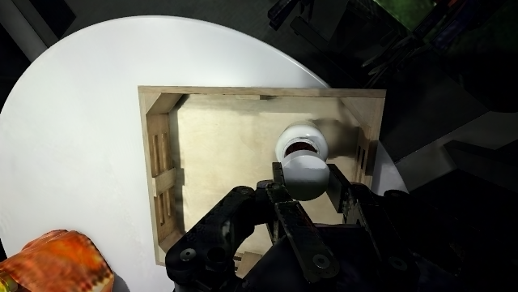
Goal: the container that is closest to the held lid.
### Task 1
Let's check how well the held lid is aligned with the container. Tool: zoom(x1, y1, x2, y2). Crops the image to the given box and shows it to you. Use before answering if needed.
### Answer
zoom(260, 130, 360, 230)
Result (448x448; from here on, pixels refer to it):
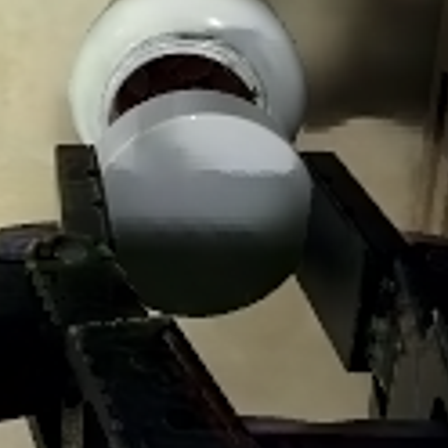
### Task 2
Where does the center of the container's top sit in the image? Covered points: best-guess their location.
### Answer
[182, 124]
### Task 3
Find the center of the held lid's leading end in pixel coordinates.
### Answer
[190, 191]
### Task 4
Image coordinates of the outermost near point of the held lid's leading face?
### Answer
[197, 89]
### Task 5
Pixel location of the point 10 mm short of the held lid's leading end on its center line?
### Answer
[200, 217]
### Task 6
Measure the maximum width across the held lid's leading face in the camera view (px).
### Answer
221 px
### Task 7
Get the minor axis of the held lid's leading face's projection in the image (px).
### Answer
194 px
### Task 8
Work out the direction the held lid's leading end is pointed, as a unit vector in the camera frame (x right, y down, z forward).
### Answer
[0.02, -0.32, 0.95]
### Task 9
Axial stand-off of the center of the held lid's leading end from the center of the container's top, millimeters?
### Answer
Can't tell exactly at this size: about 18 to 39 mm. A closer look would help.
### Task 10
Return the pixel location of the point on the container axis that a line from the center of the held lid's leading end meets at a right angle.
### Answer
[179, 169]
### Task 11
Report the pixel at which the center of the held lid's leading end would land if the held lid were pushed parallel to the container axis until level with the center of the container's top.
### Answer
[191, 143]
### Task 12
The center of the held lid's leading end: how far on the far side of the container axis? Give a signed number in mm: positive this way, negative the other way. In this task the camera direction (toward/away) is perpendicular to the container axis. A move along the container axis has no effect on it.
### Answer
4.1
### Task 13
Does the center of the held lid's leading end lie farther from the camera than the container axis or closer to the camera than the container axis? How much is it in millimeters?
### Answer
Farther, 4.1 mm
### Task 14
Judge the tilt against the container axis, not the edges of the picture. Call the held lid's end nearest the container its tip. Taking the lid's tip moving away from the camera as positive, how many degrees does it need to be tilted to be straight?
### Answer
6°
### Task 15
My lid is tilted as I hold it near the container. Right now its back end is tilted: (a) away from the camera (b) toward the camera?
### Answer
a
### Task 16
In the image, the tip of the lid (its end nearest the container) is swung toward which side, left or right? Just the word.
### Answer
left
